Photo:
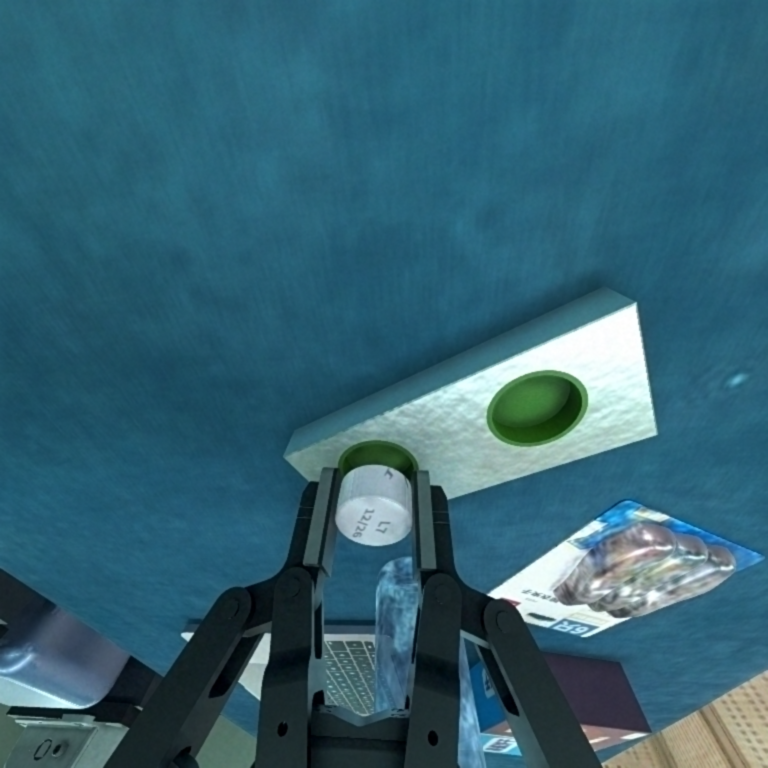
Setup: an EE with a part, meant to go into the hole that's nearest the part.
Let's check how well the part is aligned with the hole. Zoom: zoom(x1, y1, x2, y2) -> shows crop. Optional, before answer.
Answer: zoom(320, 430, 460, 570)
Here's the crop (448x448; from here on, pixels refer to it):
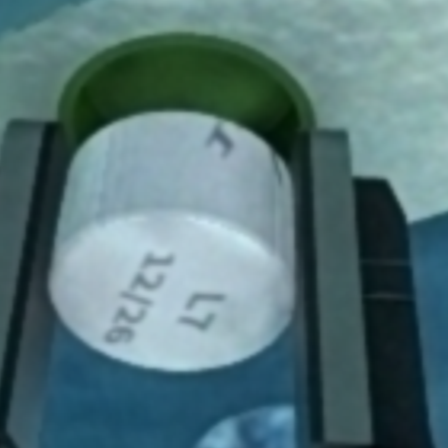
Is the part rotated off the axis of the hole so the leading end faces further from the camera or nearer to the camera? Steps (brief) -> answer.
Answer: If it were straight, the part would be seen about 52° from end-on
It's seen about 50° from end-on
Its back end leans 52 - 50 = 2° nearer to the camera, so its leading end points further from the camera
Answer: Further
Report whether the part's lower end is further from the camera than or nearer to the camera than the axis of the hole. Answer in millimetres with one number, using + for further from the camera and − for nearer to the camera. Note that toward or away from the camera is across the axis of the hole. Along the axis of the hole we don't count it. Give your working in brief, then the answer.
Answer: Leading end at [179, 192], hole at [186, 128]
Gap along the axis ≈ 11.1 mm
Pushed straight in, it lands at [185, 131]
Its miss has a component of 2.5 px further from the camera
Scale that way ≈ 4.51 px/mm
Offset = 2.5 / 4.51 = 0.6 mm
Answer: +0.6
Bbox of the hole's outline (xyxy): [71, 44, 300, 202]
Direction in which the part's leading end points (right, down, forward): [0.05, -0.50, 0.86]
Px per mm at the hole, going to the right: 6.6
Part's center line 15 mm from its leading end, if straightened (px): [171, 289]
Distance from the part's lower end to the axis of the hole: 0.6 mm
